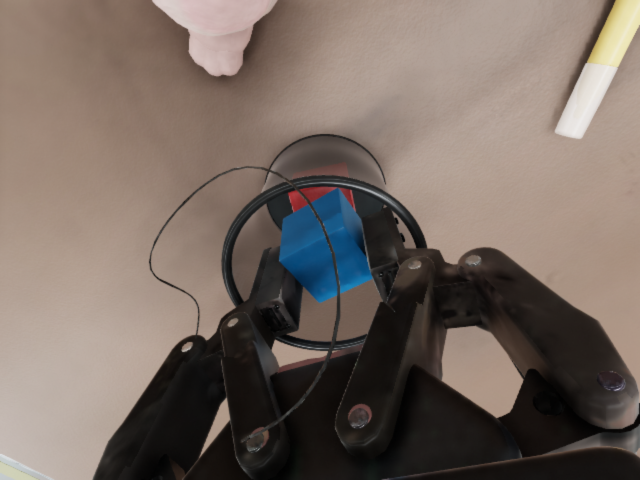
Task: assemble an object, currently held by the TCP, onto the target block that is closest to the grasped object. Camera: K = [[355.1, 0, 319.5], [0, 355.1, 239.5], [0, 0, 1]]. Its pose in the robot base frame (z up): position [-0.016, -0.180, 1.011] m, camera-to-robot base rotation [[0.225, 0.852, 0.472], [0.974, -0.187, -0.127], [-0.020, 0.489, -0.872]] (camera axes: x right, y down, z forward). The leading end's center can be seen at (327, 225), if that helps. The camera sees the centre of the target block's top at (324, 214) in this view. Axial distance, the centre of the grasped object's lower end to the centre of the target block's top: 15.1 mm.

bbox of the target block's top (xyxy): [287, 179, 359, 245]
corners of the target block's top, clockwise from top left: (287, 192), (348, 179), (359, 234), (302, 245)
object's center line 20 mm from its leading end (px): (329, 248)
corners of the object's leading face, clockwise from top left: (281, 218), (338, 185), (370, 232), (317, 259)
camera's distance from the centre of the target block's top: 20.6 cm
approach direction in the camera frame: [0.02, -0.49, 0.87]
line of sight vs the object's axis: 35 degrees
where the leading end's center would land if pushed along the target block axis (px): (327, 213)

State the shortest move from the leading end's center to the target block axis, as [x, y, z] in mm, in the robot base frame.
[0.1, -1.6, 0.0]

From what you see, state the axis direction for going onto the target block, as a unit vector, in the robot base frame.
[0.00, 0.00, -1.00]

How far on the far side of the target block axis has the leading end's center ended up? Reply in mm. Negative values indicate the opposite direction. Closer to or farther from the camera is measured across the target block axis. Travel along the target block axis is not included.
-0.4

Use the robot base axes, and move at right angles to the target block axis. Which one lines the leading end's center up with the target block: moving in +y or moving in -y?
-y

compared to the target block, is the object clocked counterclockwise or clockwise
counterclockwise

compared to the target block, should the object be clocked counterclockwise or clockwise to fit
clockwise

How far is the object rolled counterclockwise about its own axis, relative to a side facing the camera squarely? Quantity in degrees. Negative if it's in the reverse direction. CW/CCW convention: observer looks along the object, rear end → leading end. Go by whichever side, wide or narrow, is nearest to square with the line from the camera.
+28

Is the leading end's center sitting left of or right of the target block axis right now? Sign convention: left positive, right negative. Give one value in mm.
-1.6

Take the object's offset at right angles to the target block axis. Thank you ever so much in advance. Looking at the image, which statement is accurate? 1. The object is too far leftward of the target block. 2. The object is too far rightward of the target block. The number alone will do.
2

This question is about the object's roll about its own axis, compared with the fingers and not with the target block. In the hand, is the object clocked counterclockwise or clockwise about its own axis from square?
counterclockwise

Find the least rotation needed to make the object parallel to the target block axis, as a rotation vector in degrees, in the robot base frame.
[1, -9, 0]

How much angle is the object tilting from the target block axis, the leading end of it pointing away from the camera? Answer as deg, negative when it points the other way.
-8

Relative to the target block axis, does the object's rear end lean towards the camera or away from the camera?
away
